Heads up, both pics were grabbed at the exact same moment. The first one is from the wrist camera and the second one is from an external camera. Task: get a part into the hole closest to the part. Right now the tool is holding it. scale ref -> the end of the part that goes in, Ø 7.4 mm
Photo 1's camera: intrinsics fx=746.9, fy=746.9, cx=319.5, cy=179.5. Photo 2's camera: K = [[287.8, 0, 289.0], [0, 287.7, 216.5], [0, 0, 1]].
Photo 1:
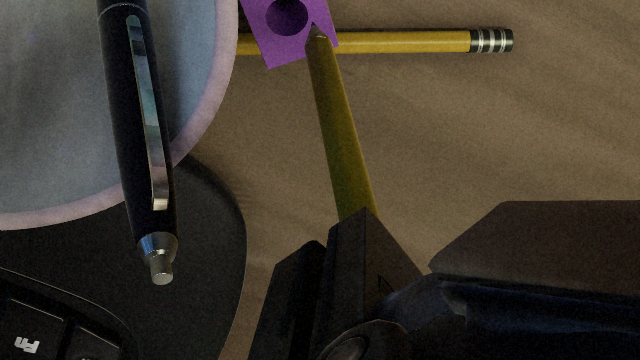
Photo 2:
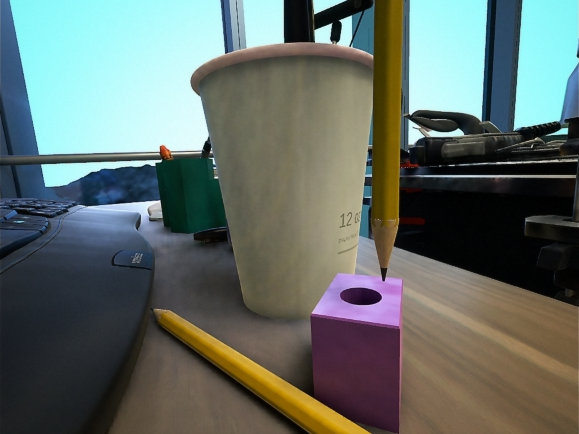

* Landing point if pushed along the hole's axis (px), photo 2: (383, 300)
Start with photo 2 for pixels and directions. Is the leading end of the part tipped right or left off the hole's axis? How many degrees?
1° left
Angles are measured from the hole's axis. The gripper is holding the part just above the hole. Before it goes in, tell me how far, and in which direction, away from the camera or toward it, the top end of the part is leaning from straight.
4 degrees, away from the camera
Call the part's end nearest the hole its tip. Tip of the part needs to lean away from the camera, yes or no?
Yes
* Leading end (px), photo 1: (312, 22)
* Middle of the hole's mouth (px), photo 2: (360, 295)
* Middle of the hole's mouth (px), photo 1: (287, 16)
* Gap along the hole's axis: 5.7 mm
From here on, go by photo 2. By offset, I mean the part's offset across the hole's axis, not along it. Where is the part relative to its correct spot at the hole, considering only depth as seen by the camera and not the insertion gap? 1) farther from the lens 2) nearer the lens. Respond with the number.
2
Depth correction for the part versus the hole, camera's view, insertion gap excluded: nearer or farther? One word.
farther
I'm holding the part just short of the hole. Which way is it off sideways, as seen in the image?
Right.
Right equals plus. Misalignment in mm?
6.4 mm
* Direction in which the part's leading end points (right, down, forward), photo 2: [0.02, 0.99, 0.10]
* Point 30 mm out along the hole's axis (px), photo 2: (358, 193)
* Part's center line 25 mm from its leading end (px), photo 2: (385, 190)
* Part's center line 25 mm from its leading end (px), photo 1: (322, 62)
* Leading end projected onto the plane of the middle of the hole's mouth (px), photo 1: (310, 13)
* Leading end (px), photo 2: (383, 281)
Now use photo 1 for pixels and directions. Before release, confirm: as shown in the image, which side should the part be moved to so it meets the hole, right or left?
Left
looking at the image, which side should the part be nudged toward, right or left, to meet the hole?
left
